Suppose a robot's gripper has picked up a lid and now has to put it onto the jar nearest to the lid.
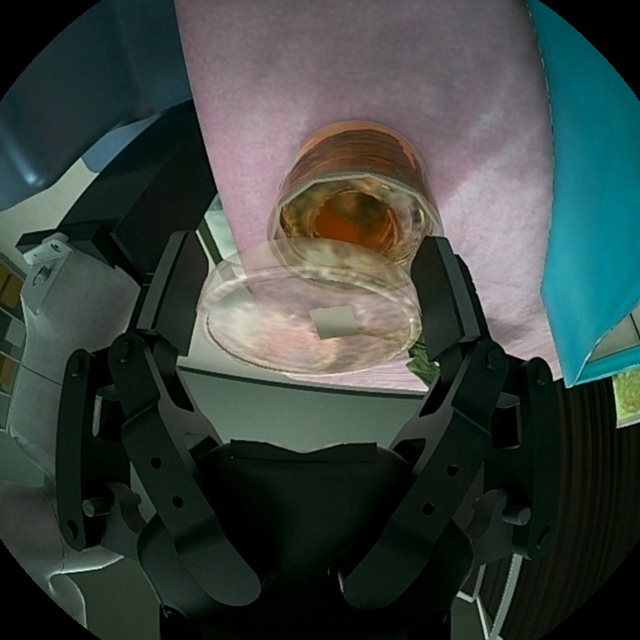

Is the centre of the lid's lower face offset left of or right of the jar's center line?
Left

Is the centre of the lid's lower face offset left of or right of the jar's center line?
Left

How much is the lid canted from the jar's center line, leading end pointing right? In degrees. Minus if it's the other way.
-6

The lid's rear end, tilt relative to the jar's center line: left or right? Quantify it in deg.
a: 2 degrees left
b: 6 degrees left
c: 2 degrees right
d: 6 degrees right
d

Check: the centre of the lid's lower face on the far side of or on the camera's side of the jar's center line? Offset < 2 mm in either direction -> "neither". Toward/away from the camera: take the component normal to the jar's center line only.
Far side

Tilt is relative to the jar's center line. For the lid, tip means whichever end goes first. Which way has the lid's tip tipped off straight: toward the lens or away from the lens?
Away from the lens, by 4°.
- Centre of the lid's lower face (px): x=309, y=318
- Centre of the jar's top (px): x=355, y=246
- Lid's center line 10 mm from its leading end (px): x=308, y=340
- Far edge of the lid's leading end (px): x=310, y=358
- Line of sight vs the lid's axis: 60 degrees
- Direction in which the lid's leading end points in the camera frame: [0.01, -0.87, 0.50]
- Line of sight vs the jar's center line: 48 degrees
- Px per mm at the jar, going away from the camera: 1.4
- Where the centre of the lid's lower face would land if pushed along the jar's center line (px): x=319, y=248
